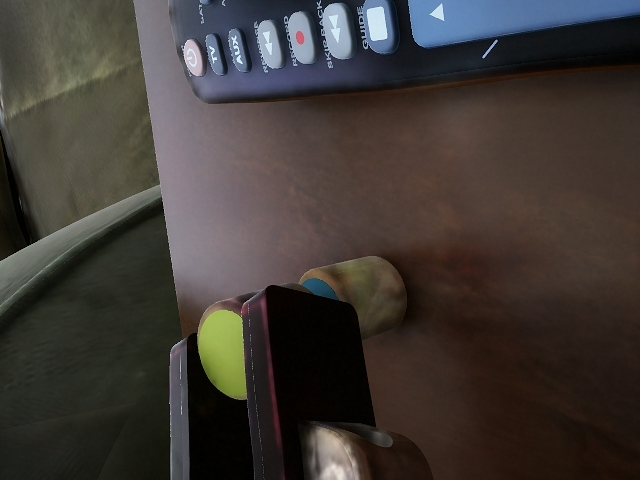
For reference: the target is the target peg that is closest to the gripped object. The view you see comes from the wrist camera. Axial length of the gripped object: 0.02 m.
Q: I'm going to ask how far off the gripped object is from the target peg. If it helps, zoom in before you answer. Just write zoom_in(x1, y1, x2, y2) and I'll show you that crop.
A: zoom_in(160, 210, 390, 440)
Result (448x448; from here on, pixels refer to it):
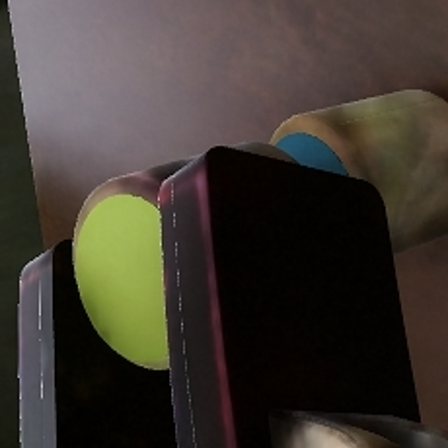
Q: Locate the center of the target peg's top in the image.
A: (310, 196)
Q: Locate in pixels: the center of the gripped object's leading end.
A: (267, 225)
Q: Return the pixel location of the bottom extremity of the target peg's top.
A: (334, 276)
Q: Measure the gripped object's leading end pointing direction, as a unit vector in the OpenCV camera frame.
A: [0.62, -0.13, 0.77]
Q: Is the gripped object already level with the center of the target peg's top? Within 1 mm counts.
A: No
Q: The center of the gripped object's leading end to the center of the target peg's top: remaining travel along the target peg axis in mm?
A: 6.6 mm
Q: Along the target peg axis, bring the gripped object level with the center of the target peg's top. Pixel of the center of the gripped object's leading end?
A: (313, 211)
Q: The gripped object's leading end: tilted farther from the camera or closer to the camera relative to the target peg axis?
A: Farther
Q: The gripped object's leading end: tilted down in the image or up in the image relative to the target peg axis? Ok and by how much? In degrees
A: Up, 2.4 degrees
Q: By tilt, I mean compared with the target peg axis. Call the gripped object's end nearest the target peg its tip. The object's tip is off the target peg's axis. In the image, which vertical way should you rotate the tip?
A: Down
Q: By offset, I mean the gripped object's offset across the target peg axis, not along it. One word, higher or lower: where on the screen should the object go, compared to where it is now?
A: higher
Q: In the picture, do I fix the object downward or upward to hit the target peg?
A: Fix it upward in the picture.
